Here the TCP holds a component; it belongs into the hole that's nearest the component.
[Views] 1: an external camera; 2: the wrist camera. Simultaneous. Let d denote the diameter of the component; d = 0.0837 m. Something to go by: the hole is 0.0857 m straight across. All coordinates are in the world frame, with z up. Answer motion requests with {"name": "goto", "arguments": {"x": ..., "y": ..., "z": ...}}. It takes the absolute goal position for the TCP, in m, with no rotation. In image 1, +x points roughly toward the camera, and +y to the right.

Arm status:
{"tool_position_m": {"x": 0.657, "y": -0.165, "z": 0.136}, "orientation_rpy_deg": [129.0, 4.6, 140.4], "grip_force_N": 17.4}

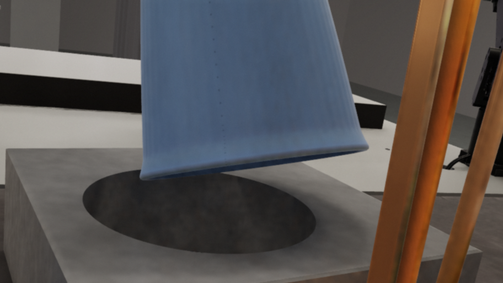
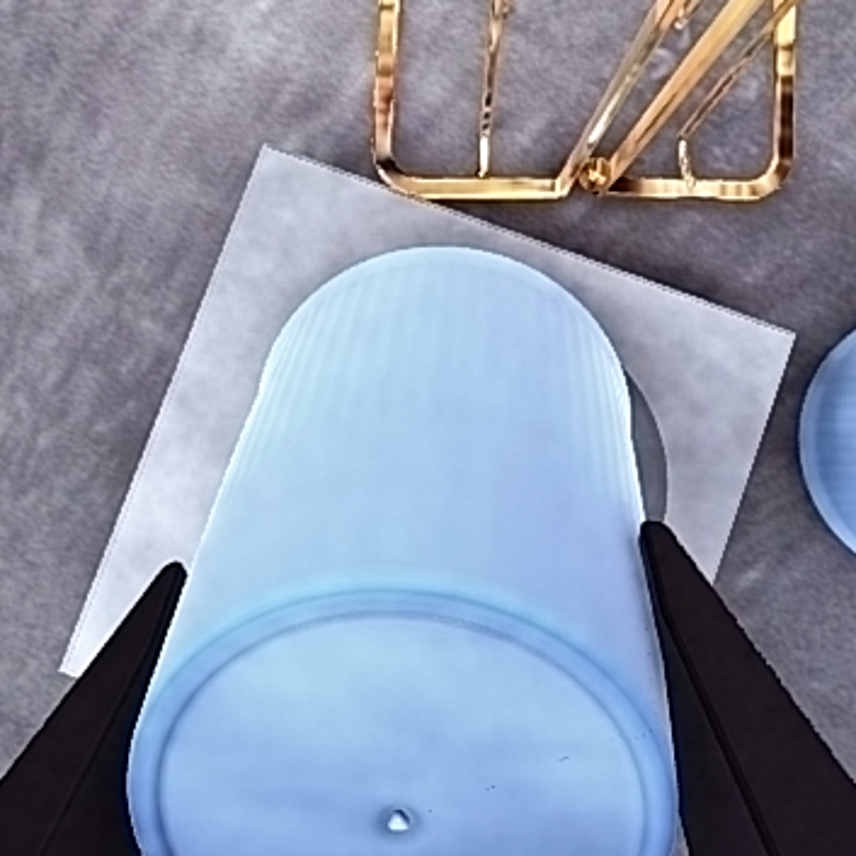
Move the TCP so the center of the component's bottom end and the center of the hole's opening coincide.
{"name": "goto", "arguments": {"x": 0.658, "y": -0.183, "z": 0.120}}
